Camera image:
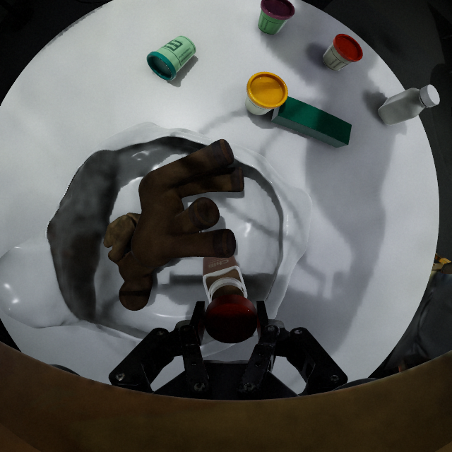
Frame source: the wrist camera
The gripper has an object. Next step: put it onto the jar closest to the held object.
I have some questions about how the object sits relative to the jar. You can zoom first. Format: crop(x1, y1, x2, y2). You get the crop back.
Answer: crop(190, 260, 290, 360)
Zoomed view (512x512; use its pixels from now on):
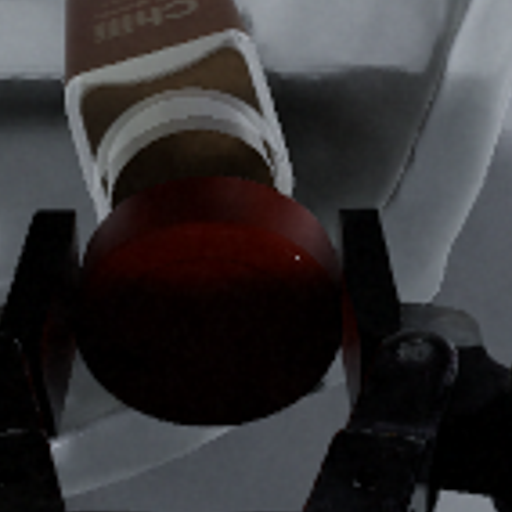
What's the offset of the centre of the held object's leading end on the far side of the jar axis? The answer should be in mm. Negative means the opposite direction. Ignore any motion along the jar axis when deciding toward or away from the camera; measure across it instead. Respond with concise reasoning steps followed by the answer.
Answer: Leading end at (210, 281), jar at (194, 204)
Gap along the axis ≈ 29.6 mm
Pushed straight on, it lands at (193, 204)
Its miss has a component of 1.0 px closer to the camera
Scale that way ≈ 4.47 px/mm
Offset = 1.0 / 4.47 = 0.2 mm
Final answer: -0.2
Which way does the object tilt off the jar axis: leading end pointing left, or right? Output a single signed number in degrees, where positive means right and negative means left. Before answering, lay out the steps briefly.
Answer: Leading end at (210, 281)
10 mm back along its center line: (208, 316)
If it were straight, that would be at (216, 312)
The difference has a component of 9.0 px left
At about 6.1 px/mm, that's 9.0 / 6.1 = 1.5 mm
Its back end leans asin(1.5 / 10) = 9° that way, so its leading end points right
Final answer: 9
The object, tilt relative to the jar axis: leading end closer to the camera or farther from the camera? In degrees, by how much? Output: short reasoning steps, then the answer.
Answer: Leading end at (210, 281)
10 mm back along its center line: (208, 316)
If it were straight, that would be at (216, 312)
The difference has a component of 2.7 px farther from the camera
At about 4.95 px/mm, that's 2.7 / 4.95 = 0.5 mm
Its back end leans asin(0.5 / 10) = 3° that way, so its leading end points closer to the camera
Final answer: closer, 3 deg
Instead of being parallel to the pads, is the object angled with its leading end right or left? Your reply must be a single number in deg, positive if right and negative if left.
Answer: 0
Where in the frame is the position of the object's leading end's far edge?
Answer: (231, 377)
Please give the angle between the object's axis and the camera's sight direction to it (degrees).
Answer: 36 deg
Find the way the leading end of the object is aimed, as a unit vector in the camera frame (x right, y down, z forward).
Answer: [0.05, -0.24, 0.97]
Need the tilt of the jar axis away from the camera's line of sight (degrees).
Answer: 28 deg
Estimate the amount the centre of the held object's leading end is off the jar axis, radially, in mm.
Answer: 0.3 mm
